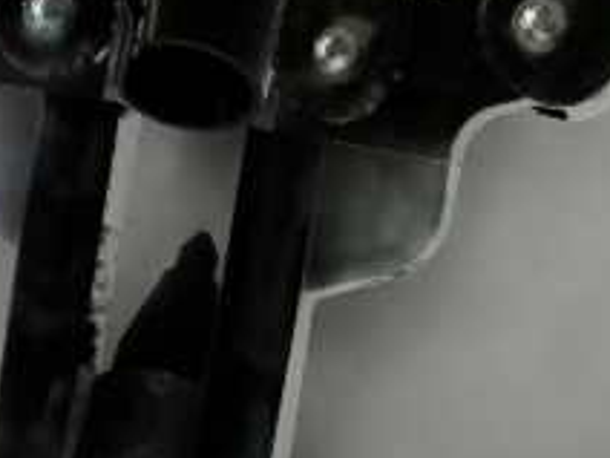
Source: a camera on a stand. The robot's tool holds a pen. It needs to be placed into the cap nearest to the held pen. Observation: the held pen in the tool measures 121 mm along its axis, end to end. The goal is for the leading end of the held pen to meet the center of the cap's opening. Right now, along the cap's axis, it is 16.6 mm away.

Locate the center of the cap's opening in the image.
[185, 85]

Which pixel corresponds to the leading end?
[204, 234]

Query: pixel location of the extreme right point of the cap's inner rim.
[253, 101]

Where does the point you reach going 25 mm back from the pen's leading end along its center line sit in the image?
[151, 431]

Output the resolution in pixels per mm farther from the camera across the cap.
5.6

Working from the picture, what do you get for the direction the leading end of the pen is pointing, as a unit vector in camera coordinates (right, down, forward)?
[0.19, -0.74, 0.64]

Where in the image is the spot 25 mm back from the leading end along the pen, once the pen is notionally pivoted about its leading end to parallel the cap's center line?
[152, 451]

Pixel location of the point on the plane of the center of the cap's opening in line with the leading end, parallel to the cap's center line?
[238, 94]

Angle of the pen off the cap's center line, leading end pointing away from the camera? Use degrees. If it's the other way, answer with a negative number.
8

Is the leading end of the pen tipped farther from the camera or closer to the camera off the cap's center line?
Farther

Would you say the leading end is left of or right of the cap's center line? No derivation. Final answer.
Right

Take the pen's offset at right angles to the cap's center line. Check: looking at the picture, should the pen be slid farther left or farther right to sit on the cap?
Farther left
